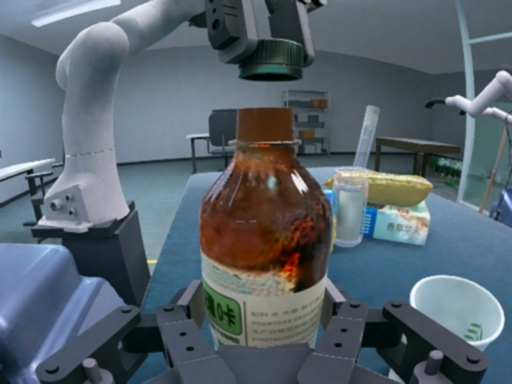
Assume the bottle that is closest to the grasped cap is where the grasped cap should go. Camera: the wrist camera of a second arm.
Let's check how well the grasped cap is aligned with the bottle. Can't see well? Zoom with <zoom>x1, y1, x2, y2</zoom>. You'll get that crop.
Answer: <zoom>220, 40, 320, 140</zoom>
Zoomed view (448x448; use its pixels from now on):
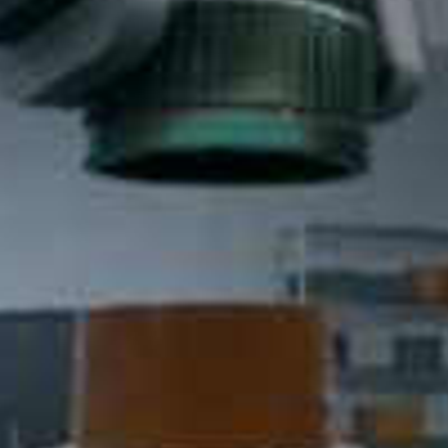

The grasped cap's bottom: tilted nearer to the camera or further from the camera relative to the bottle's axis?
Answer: further

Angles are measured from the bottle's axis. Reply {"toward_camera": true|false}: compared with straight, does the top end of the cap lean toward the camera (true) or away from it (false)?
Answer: {"toward_camera": true}

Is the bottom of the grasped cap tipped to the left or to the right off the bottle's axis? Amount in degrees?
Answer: 1 degree left

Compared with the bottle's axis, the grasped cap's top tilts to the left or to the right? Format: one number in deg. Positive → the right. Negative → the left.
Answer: +1

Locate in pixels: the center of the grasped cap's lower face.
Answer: (225, 169)

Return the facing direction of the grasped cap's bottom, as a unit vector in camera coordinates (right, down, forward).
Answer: [0.00, 0.95, 0.30]

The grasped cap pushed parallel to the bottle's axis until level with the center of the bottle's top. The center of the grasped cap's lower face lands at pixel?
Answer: (228, 313)
